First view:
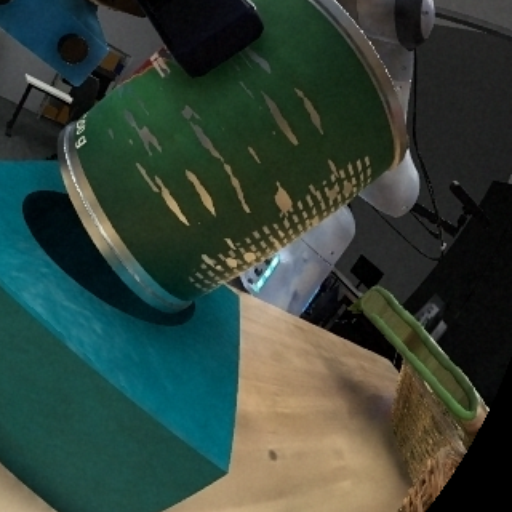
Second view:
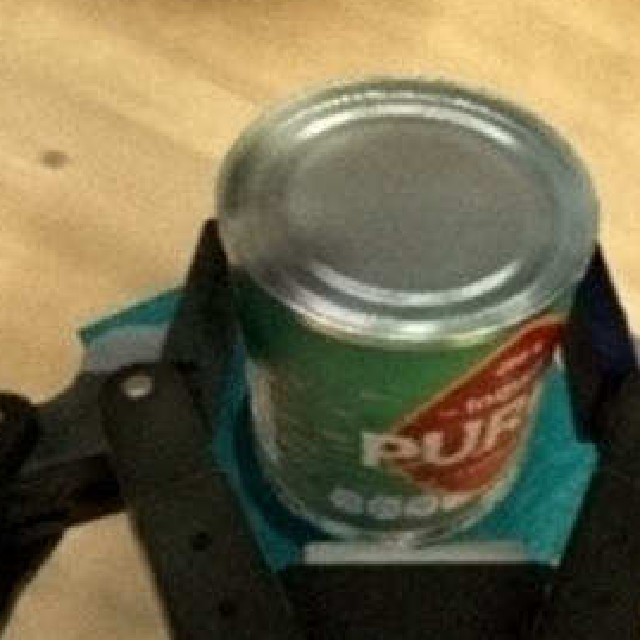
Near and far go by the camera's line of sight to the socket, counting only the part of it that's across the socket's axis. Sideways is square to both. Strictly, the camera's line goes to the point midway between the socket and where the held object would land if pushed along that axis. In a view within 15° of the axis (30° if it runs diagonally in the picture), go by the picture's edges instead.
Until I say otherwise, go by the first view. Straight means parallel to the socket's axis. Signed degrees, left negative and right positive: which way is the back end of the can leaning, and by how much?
+21.3°
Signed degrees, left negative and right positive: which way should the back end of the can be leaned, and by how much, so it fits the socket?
-21.3°
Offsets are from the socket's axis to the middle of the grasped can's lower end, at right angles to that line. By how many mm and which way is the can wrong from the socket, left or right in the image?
2.1 mm left
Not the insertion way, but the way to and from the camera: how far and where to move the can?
2.9 mm farther from the camera
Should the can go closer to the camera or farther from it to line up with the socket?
Farther
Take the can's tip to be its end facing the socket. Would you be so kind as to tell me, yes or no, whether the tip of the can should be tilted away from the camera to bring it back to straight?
No
